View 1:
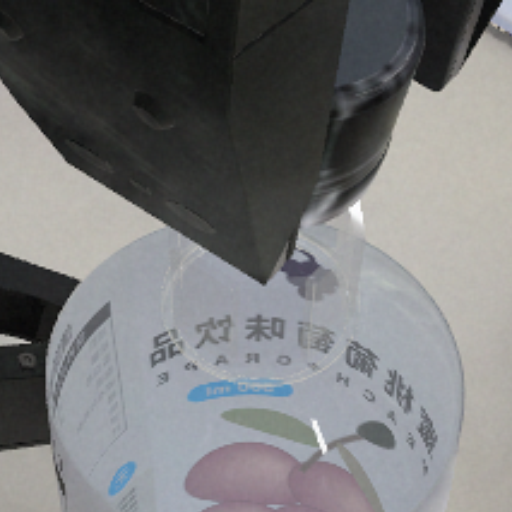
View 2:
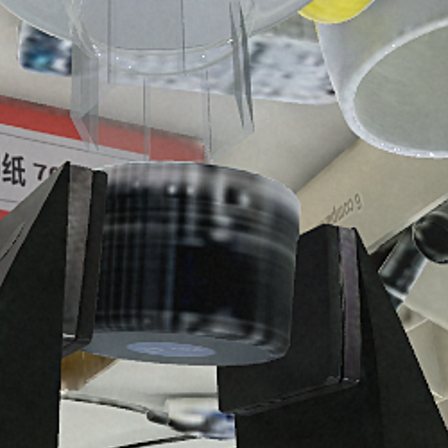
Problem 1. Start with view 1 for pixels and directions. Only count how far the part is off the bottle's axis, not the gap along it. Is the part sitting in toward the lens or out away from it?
out
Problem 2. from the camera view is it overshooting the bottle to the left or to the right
to the left
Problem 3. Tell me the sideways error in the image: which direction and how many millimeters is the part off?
Left, 1.7 mm
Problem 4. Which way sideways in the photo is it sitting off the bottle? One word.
left
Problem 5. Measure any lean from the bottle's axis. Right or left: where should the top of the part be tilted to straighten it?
left
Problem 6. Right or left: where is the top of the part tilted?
right
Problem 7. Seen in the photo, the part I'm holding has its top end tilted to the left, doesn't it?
No
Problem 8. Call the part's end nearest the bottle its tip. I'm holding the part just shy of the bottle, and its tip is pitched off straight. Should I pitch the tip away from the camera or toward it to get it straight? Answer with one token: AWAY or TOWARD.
TOWARD
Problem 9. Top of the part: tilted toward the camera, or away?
Toward
